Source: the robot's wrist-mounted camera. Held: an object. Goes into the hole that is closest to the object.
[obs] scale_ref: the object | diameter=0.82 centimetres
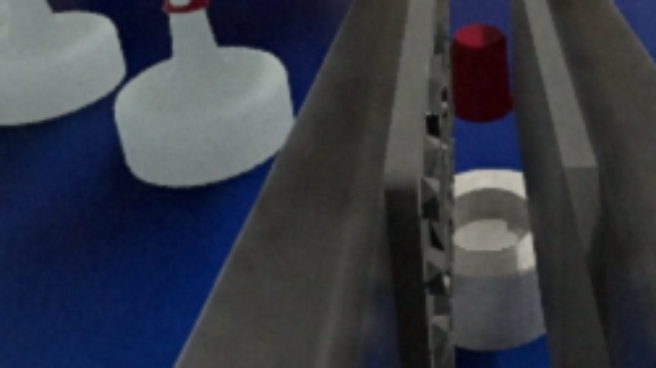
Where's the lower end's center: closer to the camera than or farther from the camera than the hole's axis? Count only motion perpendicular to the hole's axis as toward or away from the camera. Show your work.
Lower end at (481, 105), hole at (487, 217)
Gap along the axis ≈ 22.8 mm
Pushed straight in, it lands at (490, 248)
Its miss has a component of 31.0 px closer to the camera
Scale that way ≈ 4.81 px/mm
Offset = 31.0 / 4.81 = 6.4 mm
So: Closer
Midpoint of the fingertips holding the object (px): (477, 21)
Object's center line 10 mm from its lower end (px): (478, 35)
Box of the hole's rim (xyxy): [439, 188, 534, 251]
